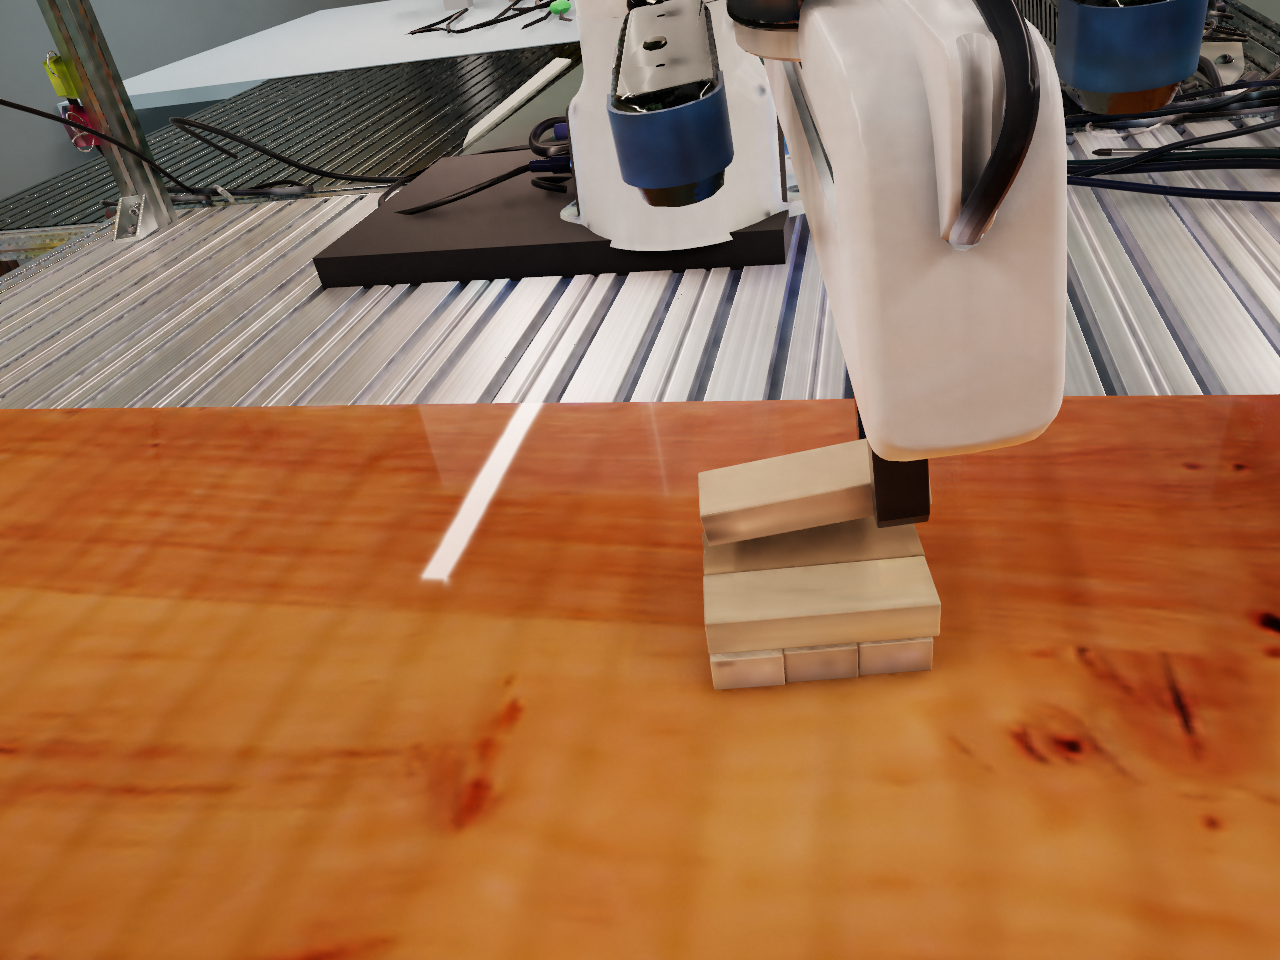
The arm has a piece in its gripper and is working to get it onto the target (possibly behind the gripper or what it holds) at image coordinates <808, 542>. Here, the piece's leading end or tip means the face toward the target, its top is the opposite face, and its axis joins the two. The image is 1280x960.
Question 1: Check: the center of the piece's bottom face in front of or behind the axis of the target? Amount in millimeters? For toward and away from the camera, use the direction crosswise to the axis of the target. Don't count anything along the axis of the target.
Behind, 3.4 mm

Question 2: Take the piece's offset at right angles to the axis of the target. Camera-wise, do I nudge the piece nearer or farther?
nearer

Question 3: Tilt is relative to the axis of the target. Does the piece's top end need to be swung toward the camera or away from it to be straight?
The top end needs to be swung away from the camera.

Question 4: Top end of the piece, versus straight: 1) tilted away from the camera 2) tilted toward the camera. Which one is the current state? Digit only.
2

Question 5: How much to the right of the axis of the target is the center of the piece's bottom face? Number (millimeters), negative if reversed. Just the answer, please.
+2.4

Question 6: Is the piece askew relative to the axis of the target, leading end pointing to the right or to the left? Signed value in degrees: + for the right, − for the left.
+6.9

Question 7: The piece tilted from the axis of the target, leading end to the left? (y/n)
No

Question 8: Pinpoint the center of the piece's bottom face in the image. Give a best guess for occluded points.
x=813, y=504

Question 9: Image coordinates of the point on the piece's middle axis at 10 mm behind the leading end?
x=809, y=482

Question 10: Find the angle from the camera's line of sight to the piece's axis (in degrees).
49.2°

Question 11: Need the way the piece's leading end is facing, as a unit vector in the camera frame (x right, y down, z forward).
[0.27, 0.76, 0.59]

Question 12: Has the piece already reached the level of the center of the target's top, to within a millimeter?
No

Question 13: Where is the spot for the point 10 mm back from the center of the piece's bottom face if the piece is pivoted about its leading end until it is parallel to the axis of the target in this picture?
x=812, y=480

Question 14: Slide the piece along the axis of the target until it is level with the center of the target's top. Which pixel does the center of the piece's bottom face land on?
x=815, y=536
